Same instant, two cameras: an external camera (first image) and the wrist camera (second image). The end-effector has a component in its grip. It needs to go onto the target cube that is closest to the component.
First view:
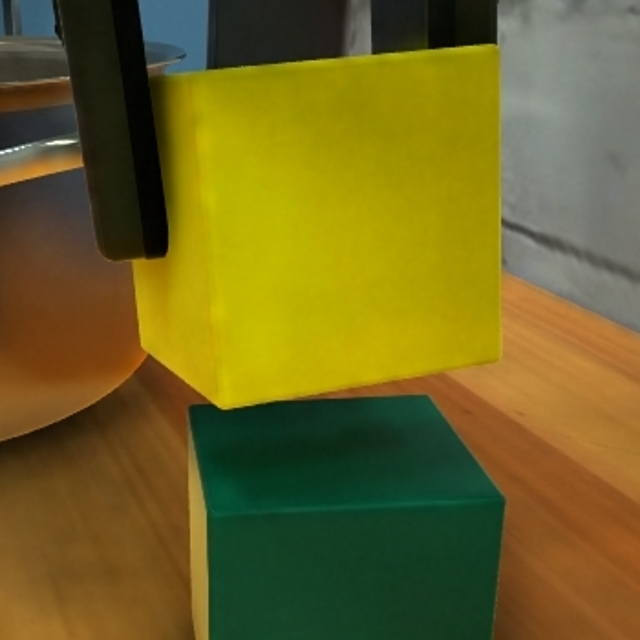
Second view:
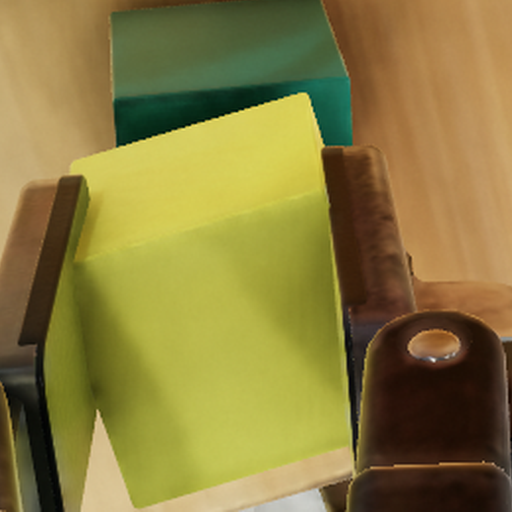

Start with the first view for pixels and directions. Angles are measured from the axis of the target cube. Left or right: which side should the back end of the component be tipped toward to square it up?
Right
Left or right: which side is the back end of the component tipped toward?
Left
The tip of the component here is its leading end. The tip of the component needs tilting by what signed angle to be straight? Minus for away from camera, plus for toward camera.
-4.6°
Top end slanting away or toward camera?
away
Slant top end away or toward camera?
toward
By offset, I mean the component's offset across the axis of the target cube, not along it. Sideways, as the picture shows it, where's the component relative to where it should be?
Too far left
